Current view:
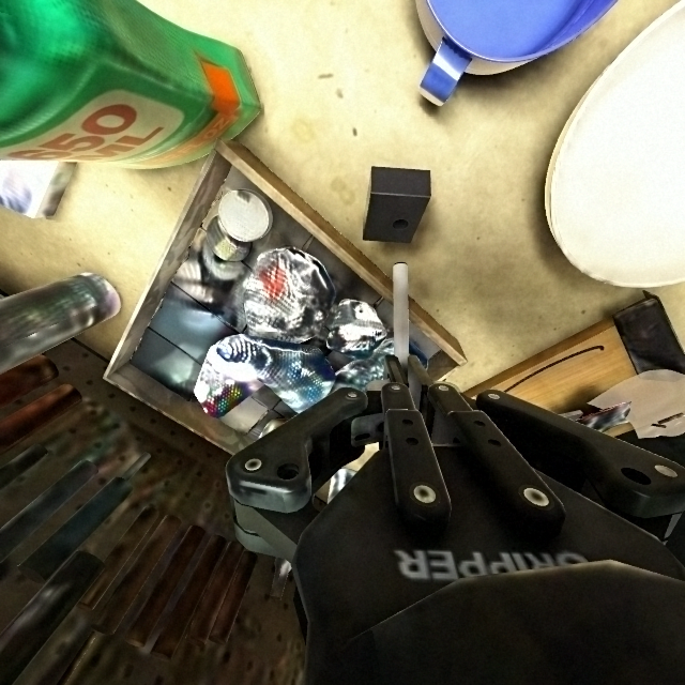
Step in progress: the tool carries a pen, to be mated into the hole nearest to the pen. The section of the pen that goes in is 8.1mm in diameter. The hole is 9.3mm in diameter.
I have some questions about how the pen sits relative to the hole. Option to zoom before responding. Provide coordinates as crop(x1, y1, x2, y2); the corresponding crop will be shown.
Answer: crop(340, 190, 470, 320)
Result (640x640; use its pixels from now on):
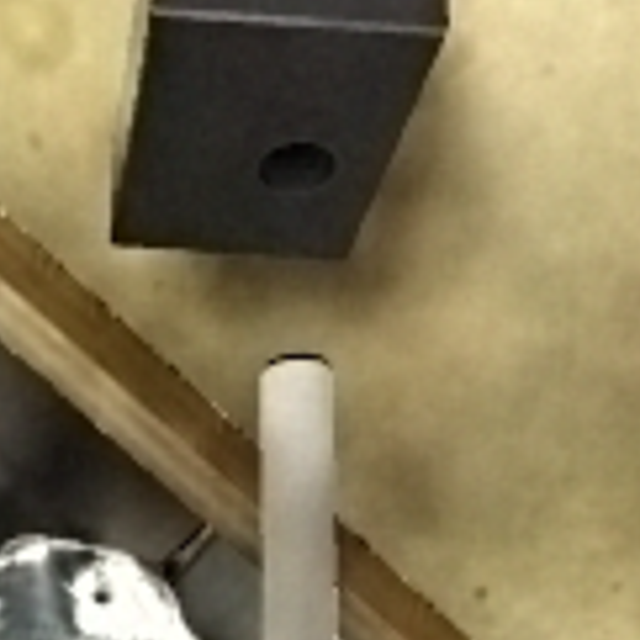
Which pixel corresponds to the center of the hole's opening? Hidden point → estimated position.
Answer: (296, 168)
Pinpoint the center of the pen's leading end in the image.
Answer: (296, 364)
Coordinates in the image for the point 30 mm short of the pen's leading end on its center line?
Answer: (299, 616)
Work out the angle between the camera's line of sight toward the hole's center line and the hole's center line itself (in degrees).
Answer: 53°
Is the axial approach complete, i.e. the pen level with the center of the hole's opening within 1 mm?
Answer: no
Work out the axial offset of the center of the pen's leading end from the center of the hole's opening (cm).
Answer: 2.8 cm
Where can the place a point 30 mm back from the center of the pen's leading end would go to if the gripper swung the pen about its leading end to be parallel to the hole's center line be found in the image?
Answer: (296, 606)
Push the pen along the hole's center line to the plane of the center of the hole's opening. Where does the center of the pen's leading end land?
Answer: (296, 157)
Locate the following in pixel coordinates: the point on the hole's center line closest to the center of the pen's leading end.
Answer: (297, 373)
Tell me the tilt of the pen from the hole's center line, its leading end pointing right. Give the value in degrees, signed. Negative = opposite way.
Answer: -1
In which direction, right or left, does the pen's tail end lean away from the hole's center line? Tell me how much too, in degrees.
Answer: right, 1°
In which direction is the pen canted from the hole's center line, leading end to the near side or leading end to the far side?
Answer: near side
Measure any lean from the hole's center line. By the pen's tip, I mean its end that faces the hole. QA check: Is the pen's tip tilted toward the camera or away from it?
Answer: The tip is tilted 7° toward the camera.
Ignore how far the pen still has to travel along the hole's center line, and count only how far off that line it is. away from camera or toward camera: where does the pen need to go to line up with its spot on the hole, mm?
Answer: away from camera, 2 mm
